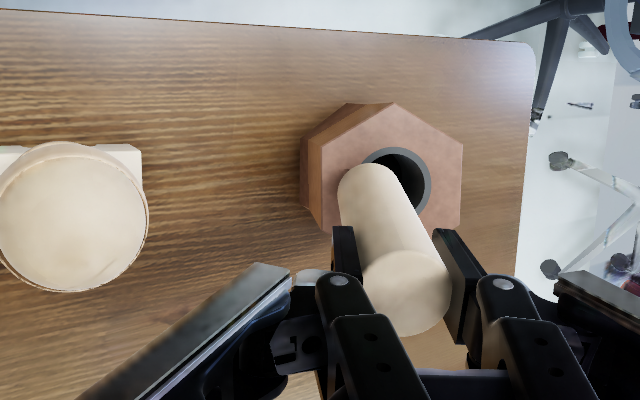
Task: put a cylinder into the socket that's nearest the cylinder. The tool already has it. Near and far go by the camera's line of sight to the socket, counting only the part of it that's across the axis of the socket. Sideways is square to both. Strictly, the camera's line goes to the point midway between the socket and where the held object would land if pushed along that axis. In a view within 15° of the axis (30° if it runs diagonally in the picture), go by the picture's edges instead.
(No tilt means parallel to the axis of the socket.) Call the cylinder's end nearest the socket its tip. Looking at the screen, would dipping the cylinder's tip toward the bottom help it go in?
Yes

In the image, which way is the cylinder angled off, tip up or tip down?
Tip up

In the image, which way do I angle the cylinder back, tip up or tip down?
Tip down

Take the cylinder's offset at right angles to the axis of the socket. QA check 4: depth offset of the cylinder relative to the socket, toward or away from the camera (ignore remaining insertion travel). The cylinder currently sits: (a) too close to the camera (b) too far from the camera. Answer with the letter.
a

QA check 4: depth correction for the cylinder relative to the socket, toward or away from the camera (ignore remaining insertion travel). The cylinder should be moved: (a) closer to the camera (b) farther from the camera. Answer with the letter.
b

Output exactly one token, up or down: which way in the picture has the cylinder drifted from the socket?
down

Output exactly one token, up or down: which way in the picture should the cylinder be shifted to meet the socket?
up
